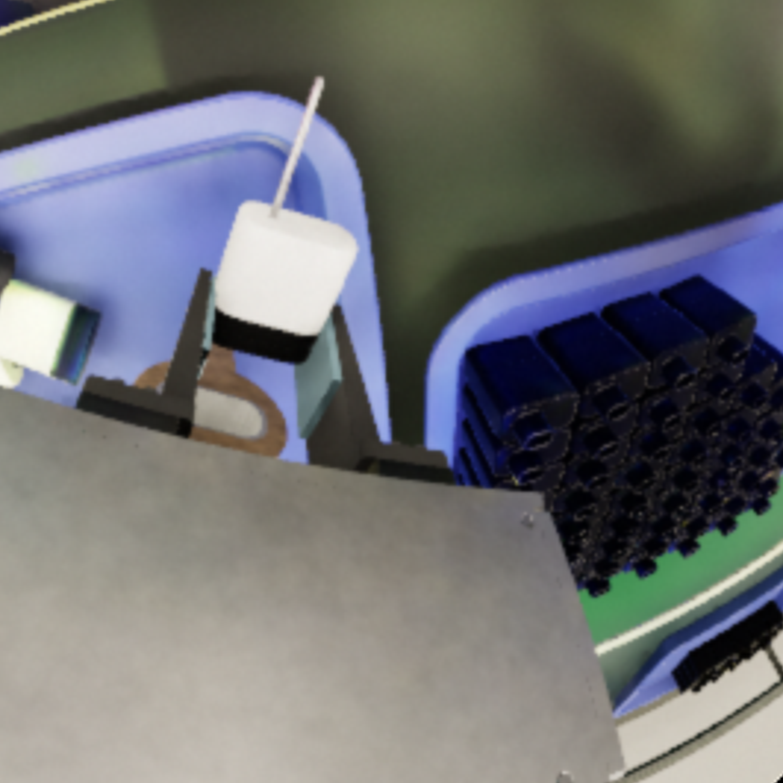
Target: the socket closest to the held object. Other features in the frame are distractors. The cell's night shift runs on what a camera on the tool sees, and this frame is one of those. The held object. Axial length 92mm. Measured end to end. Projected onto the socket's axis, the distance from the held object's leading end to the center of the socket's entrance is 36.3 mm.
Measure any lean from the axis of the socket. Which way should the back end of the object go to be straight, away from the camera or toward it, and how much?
Away from the camera, 5.8 degrees.
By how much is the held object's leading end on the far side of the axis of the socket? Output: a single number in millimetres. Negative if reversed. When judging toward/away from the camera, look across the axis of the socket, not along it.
0
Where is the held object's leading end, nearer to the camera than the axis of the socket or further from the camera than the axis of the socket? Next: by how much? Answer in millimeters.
0 mm
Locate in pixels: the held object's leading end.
(255, 339)
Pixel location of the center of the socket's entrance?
(212, 409)
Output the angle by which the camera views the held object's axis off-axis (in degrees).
55.0 deg
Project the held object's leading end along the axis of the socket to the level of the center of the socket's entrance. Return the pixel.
(222, 413)
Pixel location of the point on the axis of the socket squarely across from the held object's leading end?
(244, 334)
